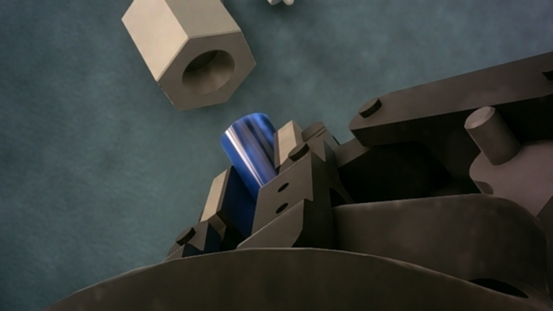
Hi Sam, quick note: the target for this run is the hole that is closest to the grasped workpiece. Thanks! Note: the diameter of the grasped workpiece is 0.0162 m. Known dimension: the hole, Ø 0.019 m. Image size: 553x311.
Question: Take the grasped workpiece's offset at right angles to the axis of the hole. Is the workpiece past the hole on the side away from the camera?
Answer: No
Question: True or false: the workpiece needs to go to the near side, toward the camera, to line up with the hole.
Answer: False
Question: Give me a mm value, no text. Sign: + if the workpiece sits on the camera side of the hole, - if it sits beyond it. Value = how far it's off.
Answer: 5.0
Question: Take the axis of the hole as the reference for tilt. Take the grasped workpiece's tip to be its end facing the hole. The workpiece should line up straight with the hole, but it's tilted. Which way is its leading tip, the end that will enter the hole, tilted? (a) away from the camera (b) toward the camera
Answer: b
